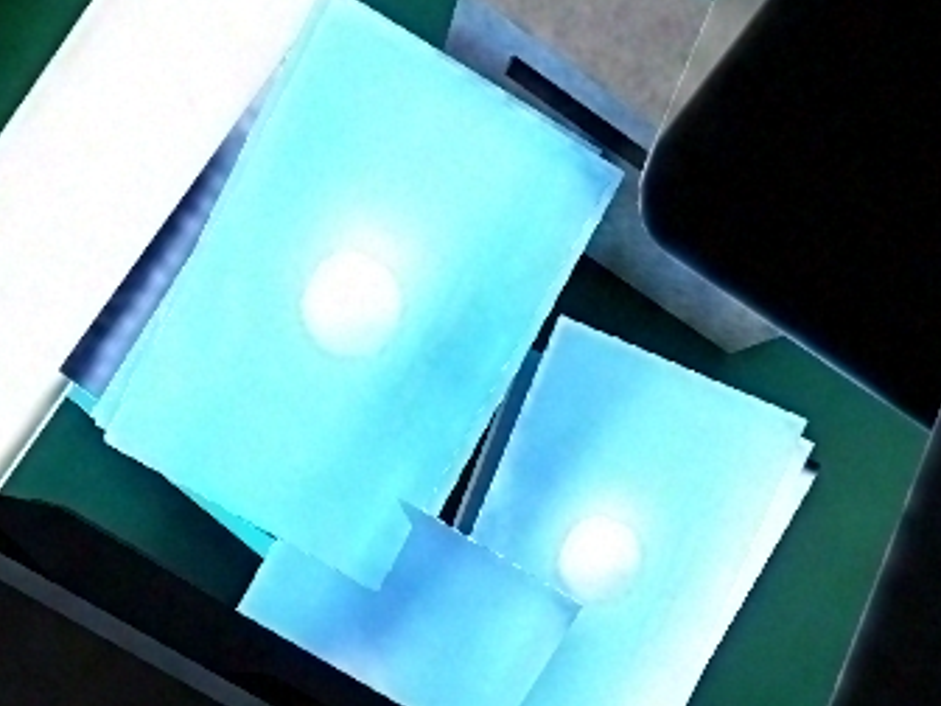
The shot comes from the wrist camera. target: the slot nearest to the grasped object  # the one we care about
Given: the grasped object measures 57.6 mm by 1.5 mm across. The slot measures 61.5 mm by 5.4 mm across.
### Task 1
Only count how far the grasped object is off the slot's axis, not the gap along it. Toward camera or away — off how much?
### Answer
1.7 mm away from the camera.
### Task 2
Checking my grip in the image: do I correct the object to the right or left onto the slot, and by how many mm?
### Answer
Left, 5.7 mm
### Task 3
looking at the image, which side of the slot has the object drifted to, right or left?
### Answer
right
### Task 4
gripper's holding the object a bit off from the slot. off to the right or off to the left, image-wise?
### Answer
to the right
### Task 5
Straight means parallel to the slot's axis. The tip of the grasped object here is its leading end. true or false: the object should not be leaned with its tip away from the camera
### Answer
false
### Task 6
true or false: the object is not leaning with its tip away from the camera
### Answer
true
